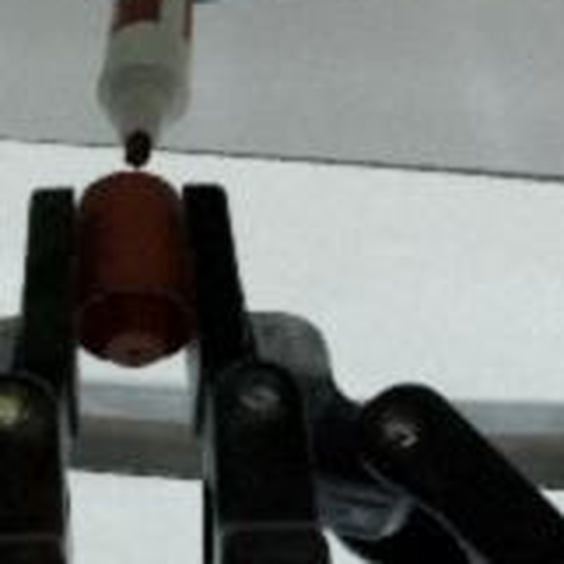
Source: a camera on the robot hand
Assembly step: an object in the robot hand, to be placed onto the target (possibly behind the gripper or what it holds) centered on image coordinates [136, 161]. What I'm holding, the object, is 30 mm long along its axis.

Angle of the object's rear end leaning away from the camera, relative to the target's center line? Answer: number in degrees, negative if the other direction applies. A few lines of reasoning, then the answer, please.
If it were straight, the object would be seen about 49° from end-on
It's seen about 44° from end-on
Its rear end leans 49 - 44 = 5° nearer to the camera, so its leading end points further from the camera
Final answer: -5
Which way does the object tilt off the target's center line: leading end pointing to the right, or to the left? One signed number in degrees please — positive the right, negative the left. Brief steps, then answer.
Leading end at (129, 208)
30 mm back along its center line: (134, 350)
If it were straight, that would be at (113, 359)
The difference has a component of 19.9 px to the right
At about 6.72 px/mm, that's 19.9 / 6.72 = 3.0 mm
Its rear end leans asin(3.0 / 30) = 6° that way, so its leading end points to the left
Final answer: -6
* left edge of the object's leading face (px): (76, 206)
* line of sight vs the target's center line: 46 degrees
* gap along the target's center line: 9.8 mm
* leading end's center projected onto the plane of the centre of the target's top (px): (134, 167)
